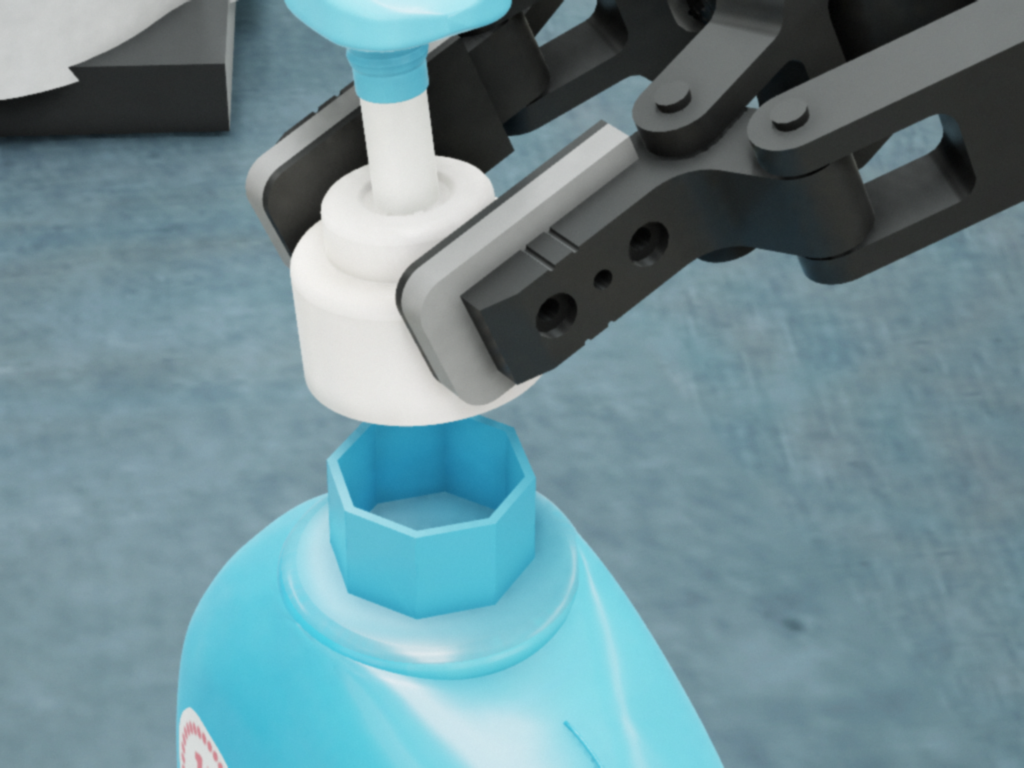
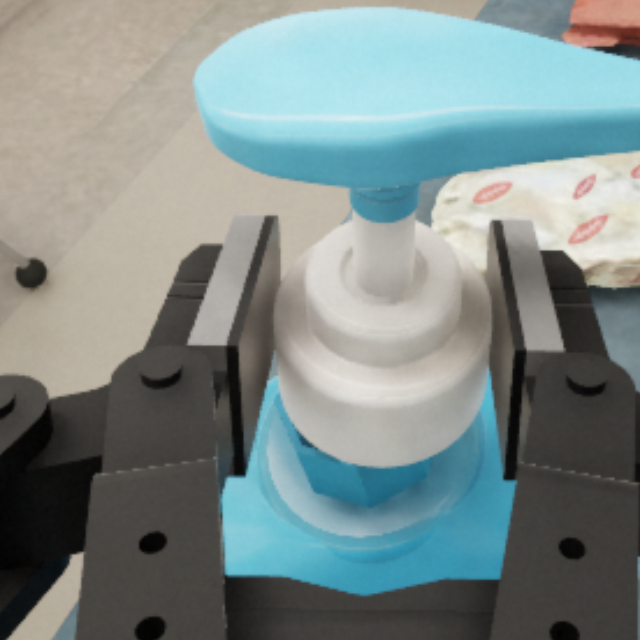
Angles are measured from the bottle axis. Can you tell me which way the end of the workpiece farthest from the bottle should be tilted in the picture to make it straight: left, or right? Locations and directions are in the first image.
Right

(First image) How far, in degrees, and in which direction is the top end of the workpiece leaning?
6° to the left

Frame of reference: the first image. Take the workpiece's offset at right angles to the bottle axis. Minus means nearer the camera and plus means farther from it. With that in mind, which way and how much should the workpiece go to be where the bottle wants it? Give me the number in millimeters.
-8.8 mm

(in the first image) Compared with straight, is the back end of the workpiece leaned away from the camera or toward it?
Away from the camera

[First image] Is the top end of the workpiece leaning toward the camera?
No
